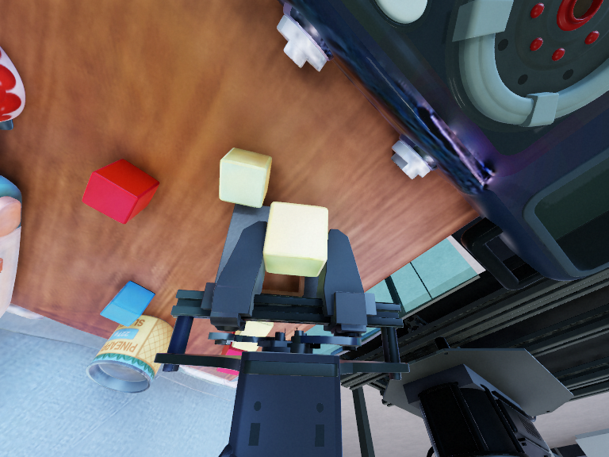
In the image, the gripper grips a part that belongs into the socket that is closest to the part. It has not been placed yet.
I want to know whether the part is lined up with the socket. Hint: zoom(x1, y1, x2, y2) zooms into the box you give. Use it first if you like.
zoom(210, 180, 370, 340)
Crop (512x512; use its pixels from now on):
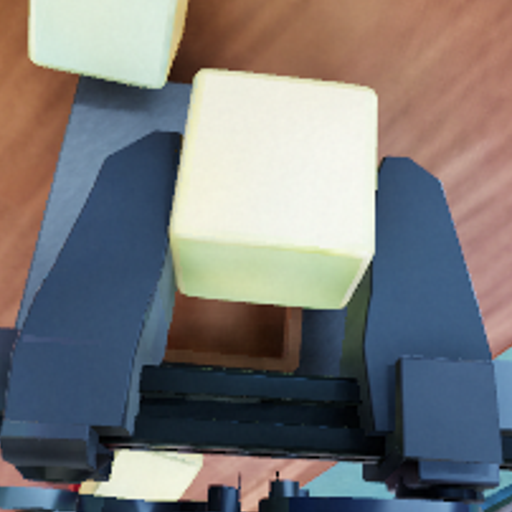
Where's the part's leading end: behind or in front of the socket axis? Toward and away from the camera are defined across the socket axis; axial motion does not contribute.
behind
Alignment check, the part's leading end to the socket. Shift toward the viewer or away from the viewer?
toward
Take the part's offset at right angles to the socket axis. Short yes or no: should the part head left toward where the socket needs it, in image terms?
Yes
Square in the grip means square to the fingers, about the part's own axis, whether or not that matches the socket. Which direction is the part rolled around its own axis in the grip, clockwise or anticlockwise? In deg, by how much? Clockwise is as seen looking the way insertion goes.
clockwise, 2°
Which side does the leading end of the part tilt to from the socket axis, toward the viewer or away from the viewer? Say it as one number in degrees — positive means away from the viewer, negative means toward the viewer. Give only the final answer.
1
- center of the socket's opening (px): (212, 272)
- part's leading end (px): (268, 228)
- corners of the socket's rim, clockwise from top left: (144, 192), (298, 207), (287, 359), (116, 344)
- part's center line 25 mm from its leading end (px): (277, 166)
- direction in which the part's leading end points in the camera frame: [-0.09, 0.47, 0.88]
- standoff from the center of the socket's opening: 18 mm
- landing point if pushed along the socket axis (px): (264, 261)
